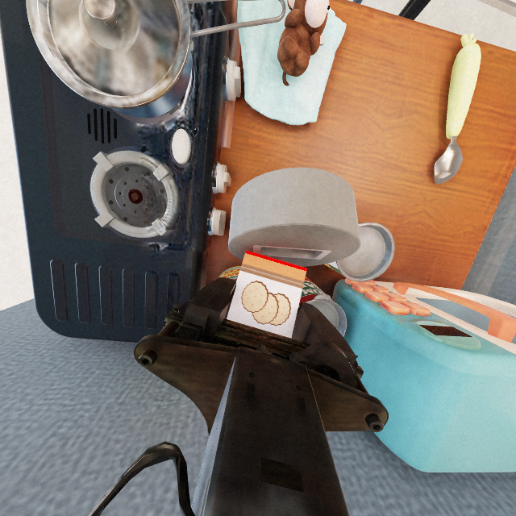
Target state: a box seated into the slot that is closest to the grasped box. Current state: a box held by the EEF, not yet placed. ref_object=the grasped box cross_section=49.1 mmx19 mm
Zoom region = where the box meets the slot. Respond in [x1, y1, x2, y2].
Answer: [190, 210, 340, 360]
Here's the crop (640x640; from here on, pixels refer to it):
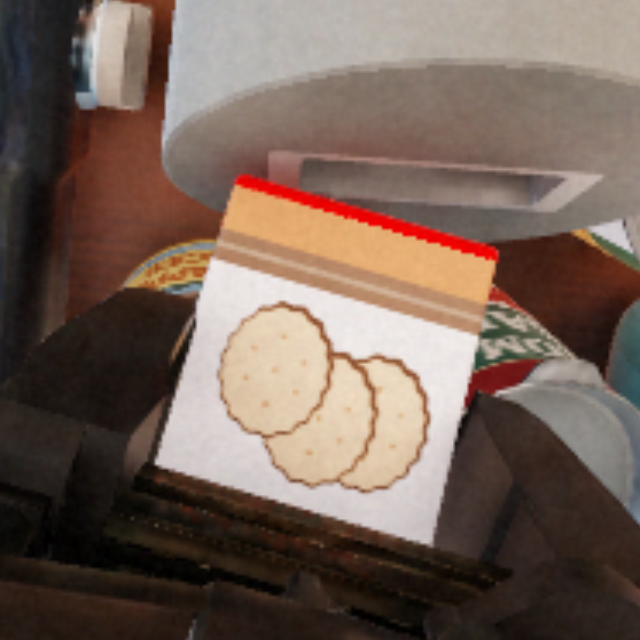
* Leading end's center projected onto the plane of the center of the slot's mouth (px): (364,181)
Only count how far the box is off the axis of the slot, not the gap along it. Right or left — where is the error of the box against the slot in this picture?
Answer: Left
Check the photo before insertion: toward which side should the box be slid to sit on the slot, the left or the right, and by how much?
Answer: The right, 11.6 mm
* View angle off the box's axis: 78 degrees
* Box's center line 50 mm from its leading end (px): (290,490)
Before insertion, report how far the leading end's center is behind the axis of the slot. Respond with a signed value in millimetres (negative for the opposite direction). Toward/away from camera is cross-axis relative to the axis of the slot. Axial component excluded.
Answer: -1.9
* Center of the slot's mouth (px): (426,184)
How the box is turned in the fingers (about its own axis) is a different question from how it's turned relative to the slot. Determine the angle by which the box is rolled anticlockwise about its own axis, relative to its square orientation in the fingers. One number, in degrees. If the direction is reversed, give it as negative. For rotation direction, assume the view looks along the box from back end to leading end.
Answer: 2
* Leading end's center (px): (364,219)
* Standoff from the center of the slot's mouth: 7.6 mm
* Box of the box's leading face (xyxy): [239, 171, 506, 262]
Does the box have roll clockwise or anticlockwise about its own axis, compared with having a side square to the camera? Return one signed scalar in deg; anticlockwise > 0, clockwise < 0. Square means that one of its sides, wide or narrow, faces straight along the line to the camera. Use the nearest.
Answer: -6
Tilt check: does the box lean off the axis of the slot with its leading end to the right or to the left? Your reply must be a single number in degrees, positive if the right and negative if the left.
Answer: 14
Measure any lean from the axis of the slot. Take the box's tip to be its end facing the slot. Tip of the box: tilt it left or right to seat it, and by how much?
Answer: Left by 14°
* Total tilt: 14 degrees
